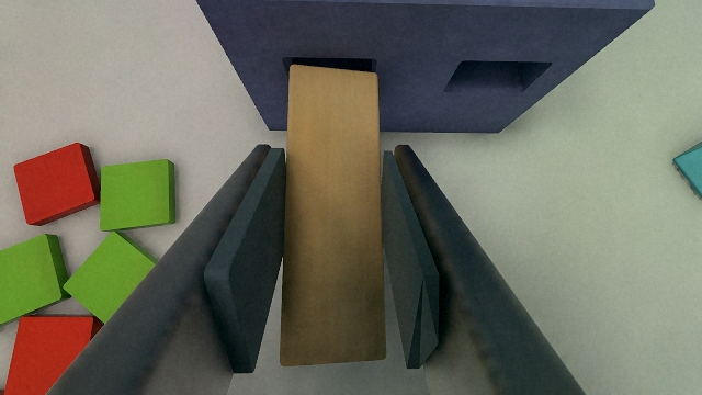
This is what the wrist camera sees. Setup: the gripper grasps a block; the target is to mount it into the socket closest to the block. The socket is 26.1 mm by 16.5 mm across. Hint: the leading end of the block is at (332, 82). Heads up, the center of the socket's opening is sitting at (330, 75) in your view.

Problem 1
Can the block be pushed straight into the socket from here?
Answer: No. Twist the block 9° counterclockwise, as seen from its back end. Then slide it straight in.
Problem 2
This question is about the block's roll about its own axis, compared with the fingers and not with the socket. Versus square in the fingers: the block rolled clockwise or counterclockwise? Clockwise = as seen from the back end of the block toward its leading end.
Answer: clockwise
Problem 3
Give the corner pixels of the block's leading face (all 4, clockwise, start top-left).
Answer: (289, 61), (378, 71), (366, 98), (290, 91)
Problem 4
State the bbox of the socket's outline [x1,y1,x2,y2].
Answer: [281, 57, 377, 91]
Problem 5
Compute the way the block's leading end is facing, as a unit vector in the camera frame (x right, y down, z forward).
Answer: [-0.01, -0.98, 0.21]
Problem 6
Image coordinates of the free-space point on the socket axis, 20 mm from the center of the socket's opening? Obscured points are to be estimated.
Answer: (329, 139)
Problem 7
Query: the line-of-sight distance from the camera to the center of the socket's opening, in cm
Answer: 9.9 cm
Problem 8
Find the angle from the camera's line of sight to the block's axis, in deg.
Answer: 58
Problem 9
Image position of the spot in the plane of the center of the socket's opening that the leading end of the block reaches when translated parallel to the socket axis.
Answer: (332, 76)
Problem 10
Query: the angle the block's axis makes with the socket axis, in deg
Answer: 1
